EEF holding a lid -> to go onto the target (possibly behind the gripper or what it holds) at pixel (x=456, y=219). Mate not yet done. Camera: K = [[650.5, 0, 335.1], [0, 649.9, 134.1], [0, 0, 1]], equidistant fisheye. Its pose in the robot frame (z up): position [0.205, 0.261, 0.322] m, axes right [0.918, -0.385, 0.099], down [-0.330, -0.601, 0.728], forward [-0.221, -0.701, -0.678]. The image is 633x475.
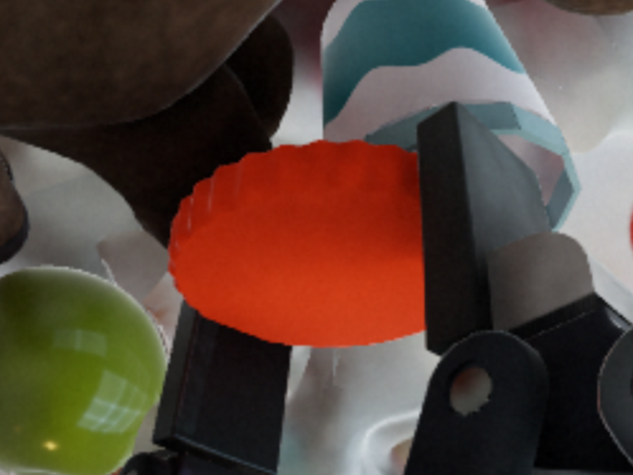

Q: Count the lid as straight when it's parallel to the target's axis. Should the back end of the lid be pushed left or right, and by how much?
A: Right, 4°
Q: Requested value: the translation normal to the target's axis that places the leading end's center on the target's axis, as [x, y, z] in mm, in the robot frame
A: [19.1, -11.0, 0.0]
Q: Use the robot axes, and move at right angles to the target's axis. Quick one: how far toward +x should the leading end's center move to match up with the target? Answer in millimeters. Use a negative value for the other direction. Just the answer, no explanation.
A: 19.1
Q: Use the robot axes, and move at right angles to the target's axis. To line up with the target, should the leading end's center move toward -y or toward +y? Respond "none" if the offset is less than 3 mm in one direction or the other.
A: -y
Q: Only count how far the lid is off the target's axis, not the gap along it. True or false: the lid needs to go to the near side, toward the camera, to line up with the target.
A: False
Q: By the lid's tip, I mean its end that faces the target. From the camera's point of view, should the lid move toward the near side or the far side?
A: Toward the far side.
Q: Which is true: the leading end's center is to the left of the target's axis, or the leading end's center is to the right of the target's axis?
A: Left
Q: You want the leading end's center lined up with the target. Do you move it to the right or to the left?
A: Right
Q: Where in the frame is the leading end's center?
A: (333, 242)
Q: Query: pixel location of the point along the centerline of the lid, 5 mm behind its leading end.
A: (334, 269)
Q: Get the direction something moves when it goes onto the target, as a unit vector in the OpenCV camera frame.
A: [-0.10, -0.73, 0.68]
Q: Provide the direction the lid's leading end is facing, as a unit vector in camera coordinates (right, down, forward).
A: [-0.03, -0.74, 0.67]
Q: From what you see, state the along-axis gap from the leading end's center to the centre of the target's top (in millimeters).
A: 4.4
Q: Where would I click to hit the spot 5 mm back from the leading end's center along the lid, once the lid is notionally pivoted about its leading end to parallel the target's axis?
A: (336, 268)
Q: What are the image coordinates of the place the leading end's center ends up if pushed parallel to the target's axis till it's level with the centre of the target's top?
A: (330, 220)
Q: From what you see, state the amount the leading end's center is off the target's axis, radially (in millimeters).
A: 22.0
